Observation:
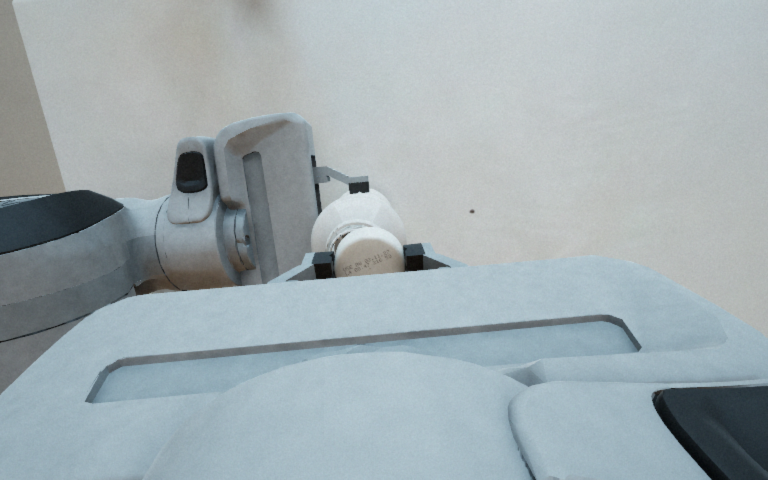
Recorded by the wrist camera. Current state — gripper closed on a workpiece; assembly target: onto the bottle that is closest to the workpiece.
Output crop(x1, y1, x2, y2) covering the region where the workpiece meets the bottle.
crop(260, 170, 430, 340)
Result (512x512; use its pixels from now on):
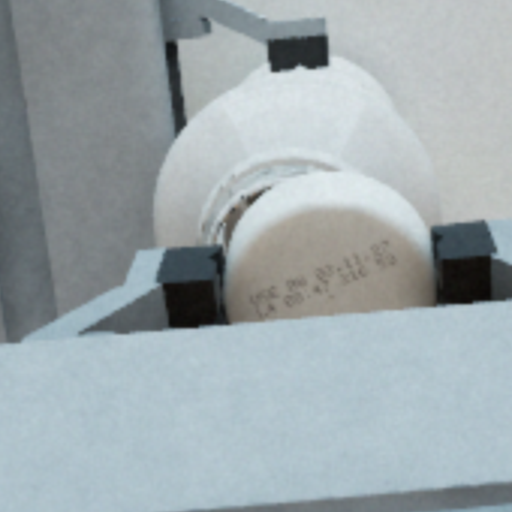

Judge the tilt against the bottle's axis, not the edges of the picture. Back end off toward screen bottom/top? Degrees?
Toward screen bottom, 10.5°

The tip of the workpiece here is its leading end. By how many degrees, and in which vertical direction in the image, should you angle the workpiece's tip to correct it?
10.5° down

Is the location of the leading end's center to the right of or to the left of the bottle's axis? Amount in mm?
8 mm right

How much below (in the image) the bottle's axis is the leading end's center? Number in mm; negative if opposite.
-1

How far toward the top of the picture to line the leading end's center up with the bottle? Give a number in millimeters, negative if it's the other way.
-1
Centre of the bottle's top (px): (291, 263)
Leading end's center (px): (331, 267)
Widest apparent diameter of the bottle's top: 174 px
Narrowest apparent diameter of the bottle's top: 166 px
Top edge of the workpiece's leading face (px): (330, 170)
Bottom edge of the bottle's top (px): (292, 346)
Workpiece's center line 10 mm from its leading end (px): (331, 292)
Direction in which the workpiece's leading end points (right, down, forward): [-0.05, -0.37, 0.93]
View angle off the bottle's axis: 14.7 degrees

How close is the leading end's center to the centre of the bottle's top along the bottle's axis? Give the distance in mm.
Can't tell exactly when looking along the axis: about 0 to 10 mm. A look from the side would help.
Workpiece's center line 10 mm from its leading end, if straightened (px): (331, 282)
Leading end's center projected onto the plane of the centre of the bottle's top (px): (331, 260)
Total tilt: 10.5 degrees
